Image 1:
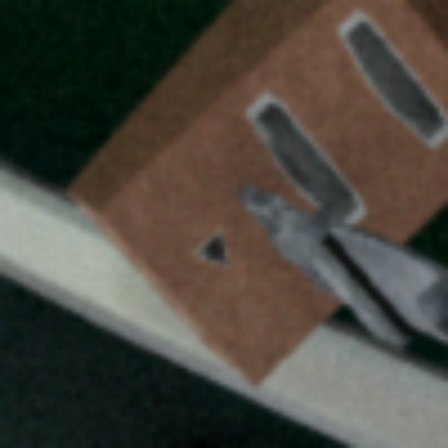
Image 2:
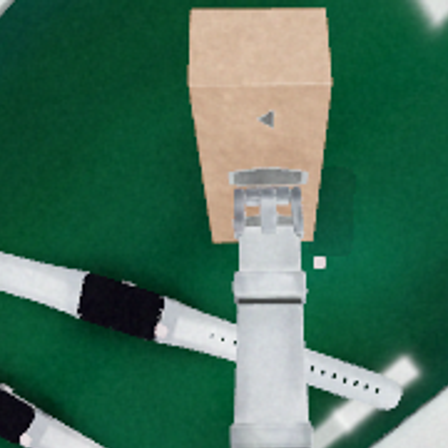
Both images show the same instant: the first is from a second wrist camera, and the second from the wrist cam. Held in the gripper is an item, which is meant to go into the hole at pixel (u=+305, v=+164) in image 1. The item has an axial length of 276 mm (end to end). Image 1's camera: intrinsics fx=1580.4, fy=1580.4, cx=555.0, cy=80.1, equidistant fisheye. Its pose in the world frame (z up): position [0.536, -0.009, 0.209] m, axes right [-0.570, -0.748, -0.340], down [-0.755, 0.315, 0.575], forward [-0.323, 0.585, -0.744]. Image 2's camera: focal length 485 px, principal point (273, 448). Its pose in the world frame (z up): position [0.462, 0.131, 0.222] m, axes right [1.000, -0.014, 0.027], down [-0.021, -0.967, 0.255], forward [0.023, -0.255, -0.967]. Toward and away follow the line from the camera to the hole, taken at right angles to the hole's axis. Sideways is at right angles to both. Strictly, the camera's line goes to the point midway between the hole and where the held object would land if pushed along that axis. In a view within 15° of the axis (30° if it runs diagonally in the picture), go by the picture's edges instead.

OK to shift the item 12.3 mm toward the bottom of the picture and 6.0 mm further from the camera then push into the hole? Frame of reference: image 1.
No. That move goes the wrong way. Move the item 12.3 mm toward the top of the picture and 6.0 mm further from the camera. Then slide it straight in.
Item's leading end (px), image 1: (280, 237)
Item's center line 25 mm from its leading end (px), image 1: (335, 266)
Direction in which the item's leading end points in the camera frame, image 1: [-0.46, -0.07, 0.88]
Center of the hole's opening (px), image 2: (268, 176)
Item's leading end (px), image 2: (268, 188)
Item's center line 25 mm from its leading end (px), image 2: (267, 256)
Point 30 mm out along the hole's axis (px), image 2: (270, 249)
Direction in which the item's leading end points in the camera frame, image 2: [0.00, -0.95, 0.31]
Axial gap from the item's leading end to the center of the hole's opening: 18.9 mm
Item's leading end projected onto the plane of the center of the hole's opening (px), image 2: (266, 140)
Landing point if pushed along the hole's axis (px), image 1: (247, 222)
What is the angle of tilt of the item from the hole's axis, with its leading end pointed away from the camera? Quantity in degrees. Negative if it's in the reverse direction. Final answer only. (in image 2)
0.4
